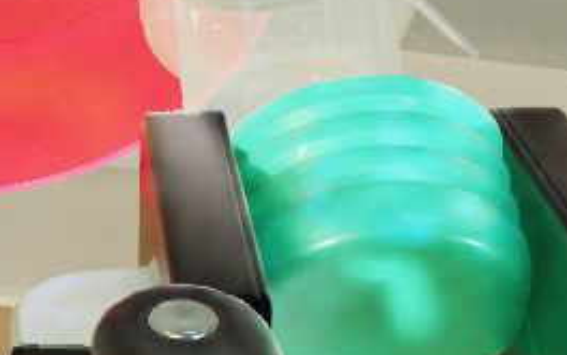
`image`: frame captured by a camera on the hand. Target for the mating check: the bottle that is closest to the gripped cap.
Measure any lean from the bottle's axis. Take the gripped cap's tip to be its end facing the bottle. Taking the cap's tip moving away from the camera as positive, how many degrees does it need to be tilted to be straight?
2°

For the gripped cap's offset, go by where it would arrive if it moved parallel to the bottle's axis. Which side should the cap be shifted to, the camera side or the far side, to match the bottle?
The camera side, 3.7 mm.

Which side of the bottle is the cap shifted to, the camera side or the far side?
The far side, 3.7 mm.

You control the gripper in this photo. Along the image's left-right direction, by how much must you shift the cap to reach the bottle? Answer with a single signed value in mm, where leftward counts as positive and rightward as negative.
+4.6 mm

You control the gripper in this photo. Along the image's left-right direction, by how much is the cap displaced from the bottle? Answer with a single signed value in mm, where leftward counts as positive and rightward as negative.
-4.6 mm
